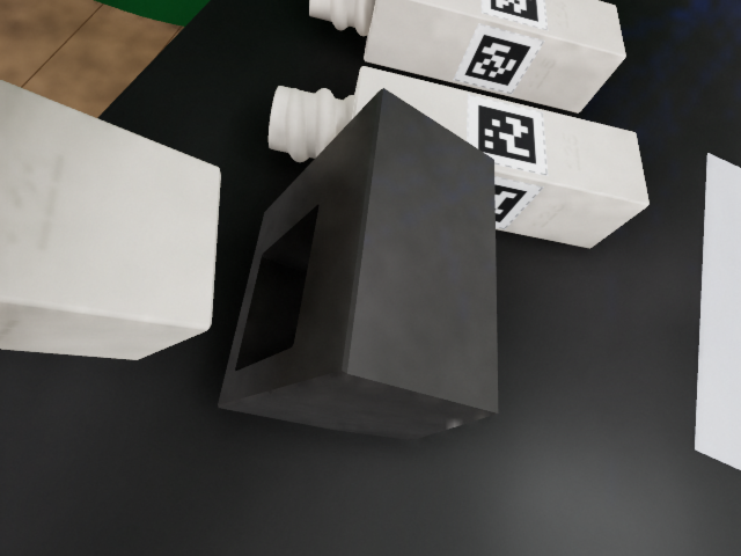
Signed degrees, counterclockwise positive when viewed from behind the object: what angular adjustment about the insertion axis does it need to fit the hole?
-2
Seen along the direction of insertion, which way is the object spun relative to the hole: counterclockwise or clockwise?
It's spun counterclockwise.
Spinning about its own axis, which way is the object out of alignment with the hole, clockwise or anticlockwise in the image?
It's out anticlockwise.
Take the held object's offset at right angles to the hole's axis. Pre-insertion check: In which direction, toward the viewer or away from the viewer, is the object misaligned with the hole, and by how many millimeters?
Toward the viewer, 6.3 mm
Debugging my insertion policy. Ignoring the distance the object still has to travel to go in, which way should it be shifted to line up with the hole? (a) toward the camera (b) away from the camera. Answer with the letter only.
b
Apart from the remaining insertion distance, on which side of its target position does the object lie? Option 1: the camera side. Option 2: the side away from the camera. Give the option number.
1
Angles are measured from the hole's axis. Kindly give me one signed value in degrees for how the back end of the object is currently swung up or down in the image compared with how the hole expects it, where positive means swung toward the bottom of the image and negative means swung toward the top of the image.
+5°
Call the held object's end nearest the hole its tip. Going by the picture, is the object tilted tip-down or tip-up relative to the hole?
tip-up
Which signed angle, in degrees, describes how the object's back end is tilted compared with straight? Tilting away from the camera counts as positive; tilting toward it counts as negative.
-14°
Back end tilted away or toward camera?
toward
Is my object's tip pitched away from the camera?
Yes.
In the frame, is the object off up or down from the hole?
down
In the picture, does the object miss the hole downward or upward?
It misses downward in the picture.
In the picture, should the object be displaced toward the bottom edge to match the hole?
No
